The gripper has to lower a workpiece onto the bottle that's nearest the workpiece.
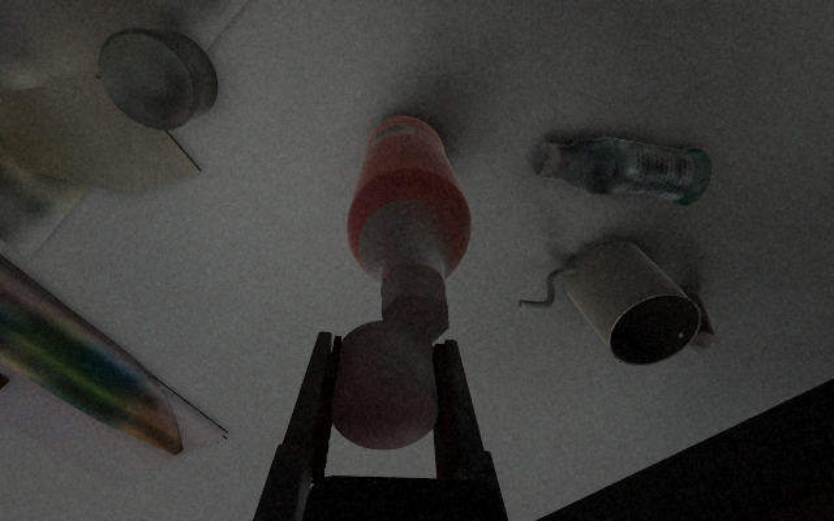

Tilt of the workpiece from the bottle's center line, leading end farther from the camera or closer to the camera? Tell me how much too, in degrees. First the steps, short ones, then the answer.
Leading end at (386,359)
20 mm back along its center line: (385,409)
If it were straight, that would be at (385,410)
The difference has a component of 0.3 px closer to the camera
At about 2.49 px/mm, that's 0.3 / 2.49 = 0.1 mm
Its tail end leans asin(0.1 / 20) = 0° that way
Answer: 0°
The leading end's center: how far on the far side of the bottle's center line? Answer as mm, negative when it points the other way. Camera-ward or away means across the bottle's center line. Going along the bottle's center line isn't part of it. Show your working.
Leading end at (386,359), bottle at (415,320)
Gap along the axis ≈ 13.7 mm
Pushed straight on, it lands at (386,332)
Its miss has a component of 11.0 px farther from the camera
Scale that way ≈ 2.28 px/mm
Offset = 11.0 / 2.28 = 4.8 mm
Answer: 4.8
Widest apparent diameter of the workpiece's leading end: 98 px
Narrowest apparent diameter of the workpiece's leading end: 74 px
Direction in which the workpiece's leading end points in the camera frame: [-0.05, -0.48, 0.87]
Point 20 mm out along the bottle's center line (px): (419,360)
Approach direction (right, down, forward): [-0.05, -0.49, 0.87]
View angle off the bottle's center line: 38°
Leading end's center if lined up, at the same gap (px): (418,346)
